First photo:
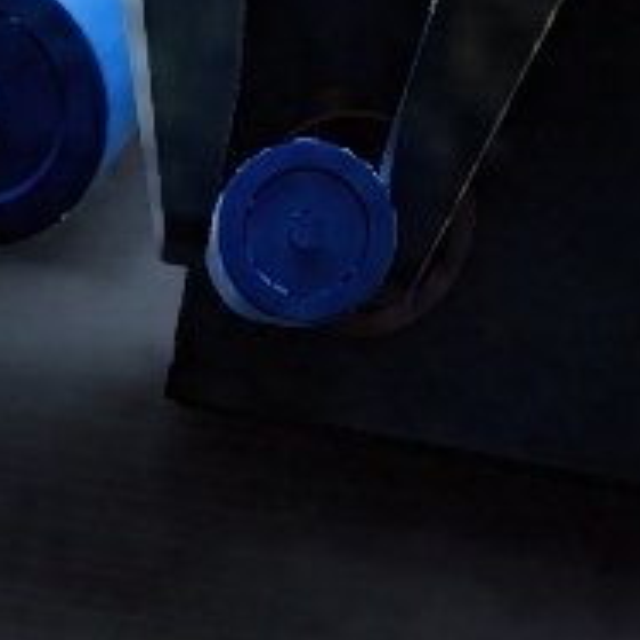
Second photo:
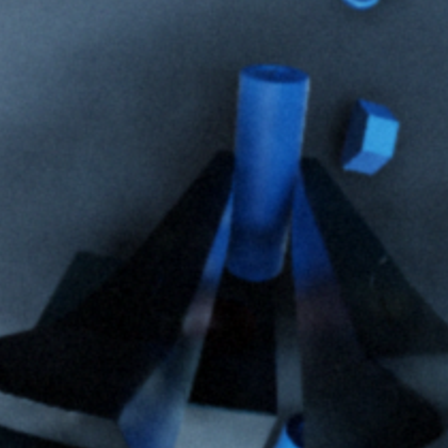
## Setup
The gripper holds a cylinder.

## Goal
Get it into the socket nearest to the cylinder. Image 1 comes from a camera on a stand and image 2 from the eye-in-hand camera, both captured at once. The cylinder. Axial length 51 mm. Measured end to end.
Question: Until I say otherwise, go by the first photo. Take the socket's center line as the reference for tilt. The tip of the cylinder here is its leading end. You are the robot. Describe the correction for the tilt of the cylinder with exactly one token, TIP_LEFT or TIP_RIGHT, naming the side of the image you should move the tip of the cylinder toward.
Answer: TIP_RIGHT
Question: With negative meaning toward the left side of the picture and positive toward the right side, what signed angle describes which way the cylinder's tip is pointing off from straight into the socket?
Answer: -4°
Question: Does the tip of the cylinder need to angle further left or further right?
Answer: Further right
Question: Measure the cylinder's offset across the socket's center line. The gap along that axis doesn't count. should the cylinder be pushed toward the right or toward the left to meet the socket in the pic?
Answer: toward the right
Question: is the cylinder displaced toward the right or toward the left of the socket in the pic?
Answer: toward the left
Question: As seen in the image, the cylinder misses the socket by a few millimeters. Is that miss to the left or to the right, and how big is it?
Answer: To the left, 6.0 mm
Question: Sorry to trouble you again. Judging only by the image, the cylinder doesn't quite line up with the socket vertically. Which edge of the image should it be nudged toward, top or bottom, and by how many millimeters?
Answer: Top, 3.5 mm
